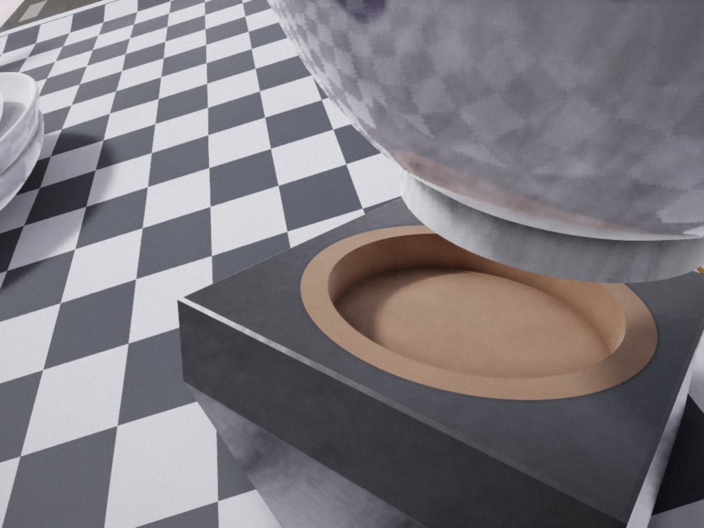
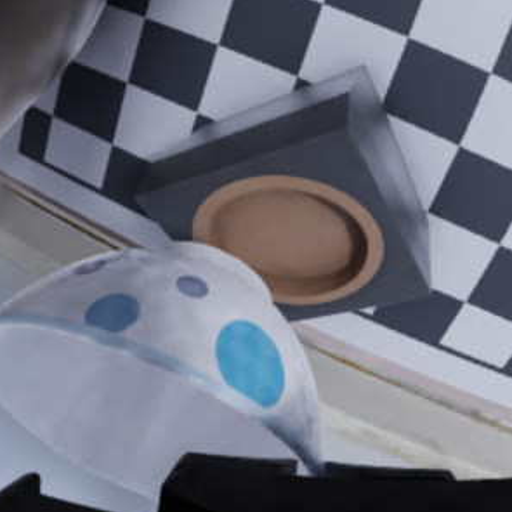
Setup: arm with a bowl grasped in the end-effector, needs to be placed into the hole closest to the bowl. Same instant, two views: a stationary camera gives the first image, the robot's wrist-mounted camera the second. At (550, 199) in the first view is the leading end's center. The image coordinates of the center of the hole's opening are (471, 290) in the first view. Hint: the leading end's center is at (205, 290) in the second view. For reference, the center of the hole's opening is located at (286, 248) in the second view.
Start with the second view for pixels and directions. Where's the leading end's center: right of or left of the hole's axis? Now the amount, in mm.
27 mm left
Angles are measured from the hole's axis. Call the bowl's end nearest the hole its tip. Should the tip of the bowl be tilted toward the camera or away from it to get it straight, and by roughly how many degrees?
Toward the camera, 2°
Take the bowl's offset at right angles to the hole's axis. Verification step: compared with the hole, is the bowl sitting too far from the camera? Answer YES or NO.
NO
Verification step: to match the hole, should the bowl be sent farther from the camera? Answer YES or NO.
YES
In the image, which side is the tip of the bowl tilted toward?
Right
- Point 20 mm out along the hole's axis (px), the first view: (485, 210)
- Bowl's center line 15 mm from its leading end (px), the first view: (572, 113)
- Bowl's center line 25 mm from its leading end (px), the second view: (180, 343)
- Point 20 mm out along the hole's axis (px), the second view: (279, 286)
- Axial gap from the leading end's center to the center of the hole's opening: 32 mm
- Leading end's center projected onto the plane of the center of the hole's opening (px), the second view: (223, 227)
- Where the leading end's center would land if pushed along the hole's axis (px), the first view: (516, 357)
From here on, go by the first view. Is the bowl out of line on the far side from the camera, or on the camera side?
On the camera side, 25 mm.
